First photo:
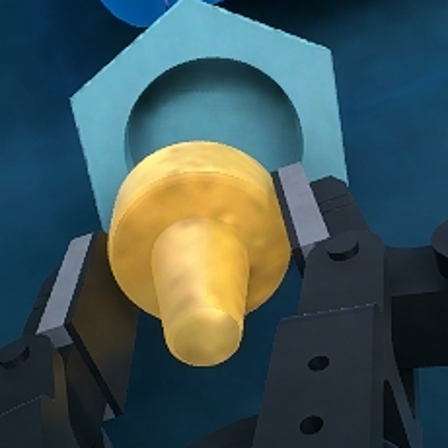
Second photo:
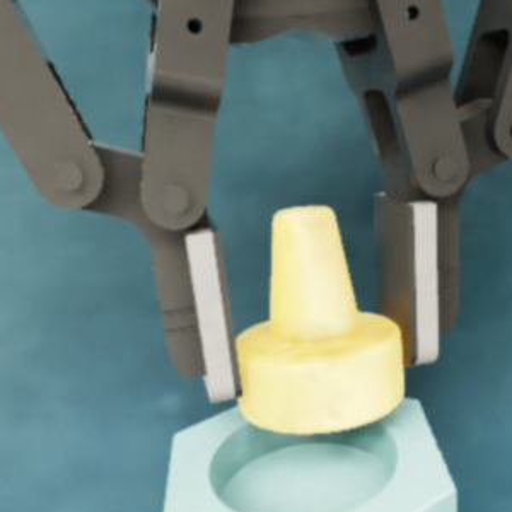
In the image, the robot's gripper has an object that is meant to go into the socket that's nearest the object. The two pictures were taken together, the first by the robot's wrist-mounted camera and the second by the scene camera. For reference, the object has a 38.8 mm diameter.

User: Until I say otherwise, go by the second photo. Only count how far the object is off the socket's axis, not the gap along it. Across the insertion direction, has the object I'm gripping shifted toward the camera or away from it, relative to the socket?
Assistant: It has shifted away from the camera.
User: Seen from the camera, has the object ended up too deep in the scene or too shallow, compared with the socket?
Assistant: Too deep
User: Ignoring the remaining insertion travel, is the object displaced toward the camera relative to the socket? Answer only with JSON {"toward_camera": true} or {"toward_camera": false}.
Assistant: {"toward_camera": false}
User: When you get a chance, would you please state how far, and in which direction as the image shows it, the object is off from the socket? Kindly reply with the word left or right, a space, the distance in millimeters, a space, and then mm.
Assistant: right 5.9 mm
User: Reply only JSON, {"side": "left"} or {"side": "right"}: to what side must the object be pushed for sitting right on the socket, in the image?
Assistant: {"side": "left"}
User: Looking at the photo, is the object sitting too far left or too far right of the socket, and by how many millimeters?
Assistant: Too far right, 5.9 mm
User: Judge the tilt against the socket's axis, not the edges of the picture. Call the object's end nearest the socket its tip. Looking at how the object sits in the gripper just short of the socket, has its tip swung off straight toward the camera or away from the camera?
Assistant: Its tip has swung 10.4° toward the camera.
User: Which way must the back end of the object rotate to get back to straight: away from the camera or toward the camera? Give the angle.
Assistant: Toward the camera, 10.4°
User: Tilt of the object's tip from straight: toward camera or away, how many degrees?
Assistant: Toward, 10.4°
